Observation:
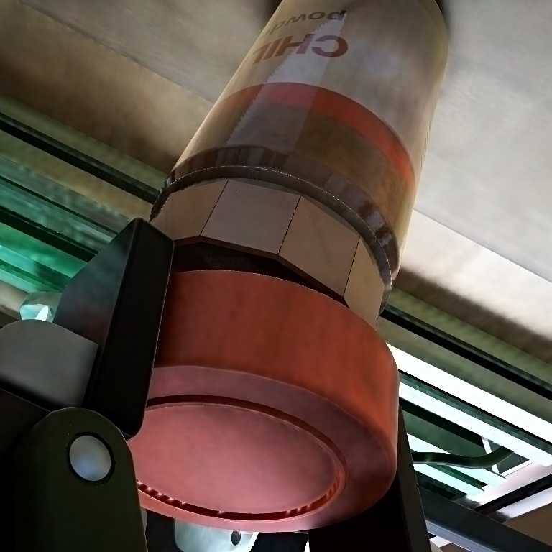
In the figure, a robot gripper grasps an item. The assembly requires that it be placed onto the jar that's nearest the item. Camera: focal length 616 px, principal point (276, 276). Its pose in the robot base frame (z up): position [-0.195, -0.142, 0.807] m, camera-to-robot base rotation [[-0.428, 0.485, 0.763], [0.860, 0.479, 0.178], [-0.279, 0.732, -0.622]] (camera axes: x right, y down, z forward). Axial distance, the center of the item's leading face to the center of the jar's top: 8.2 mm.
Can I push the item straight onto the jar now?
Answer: No. Tilt the item's rear end 8 degrees left and 6 degrees farther from the camera, pivoting on its leading end. Move the item 3.5 mm left and 1.6 mm closer to the camera. Then guide it straight on.

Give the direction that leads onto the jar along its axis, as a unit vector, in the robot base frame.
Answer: [0.00, 0.00, -1.00]

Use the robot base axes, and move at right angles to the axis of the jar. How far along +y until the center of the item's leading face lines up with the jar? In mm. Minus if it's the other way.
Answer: -3.8

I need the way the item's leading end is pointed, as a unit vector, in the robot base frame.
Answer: [0.14, -0.12, -0.98]

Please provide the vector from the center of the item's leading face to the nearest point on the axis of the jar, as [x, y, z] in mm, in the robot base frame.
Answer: [-0.8, -3.8, 0.0]
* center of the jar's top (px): (239, 331)
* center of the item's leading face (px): (241, 378)
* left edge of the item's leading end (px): (87, 339)
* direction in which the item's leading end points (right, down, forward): [0.11, -0.71, 0.70]
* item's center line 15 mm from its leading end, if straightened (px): (213, 452)
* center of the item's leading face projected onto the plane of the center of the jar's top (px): (254, 342)
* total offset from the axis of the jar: 3.9 mm
